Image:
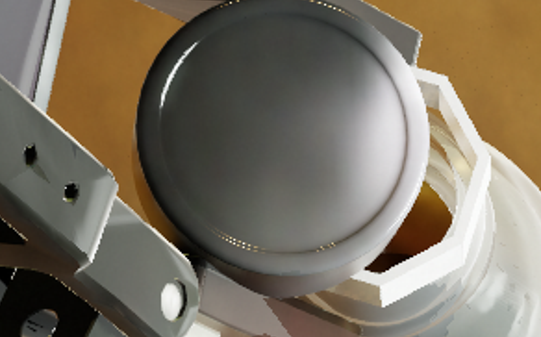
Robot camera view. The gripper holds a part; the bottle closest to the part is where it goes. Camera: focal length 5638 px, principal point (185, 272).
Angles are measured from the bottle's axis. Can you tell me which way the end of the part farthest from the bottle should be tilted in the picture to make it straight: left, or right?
Left
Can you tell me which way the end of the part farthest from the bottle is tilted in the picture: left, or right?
Right
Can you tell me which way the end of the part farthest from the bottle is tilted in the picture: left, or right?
Right
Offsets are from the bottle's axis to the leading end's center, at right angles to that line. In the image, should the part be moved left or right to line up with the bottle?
Right
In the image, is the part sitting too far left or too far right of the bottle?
Left
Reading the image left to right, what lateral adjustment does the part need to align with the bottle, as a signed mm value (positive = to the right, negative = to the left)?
+12 mm
